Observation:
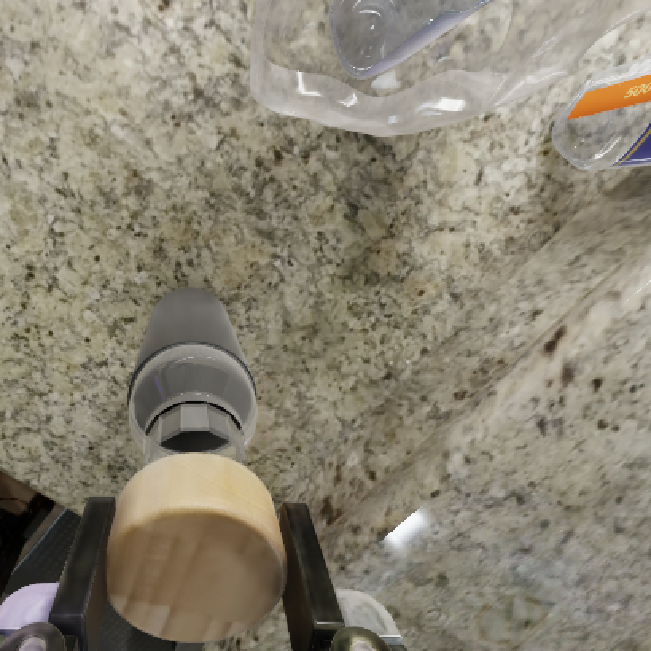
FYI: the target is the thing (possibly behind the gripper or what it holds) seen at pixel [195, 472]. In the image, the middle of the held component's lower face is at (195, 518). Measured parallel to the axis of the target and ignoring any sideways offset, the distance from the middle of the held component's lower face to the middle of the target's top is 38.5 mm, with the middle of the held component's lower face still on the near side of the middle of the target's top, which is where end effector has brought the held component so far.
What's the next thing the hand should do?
Move the held component 10.4 mm away from the viewer. Then push it straight on.
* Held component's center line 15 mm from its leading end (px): (195, 557)
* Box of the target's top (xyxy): [143, 427, 247, 514]
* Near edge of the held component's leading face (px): (192, 450)
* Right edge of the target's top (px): (248, 470)
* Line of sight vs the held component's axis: 42°
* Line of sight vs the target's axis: 35°
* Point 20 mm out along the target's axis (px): (196, 505)
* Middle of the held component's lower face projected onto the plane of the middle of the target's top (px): (192, 450)
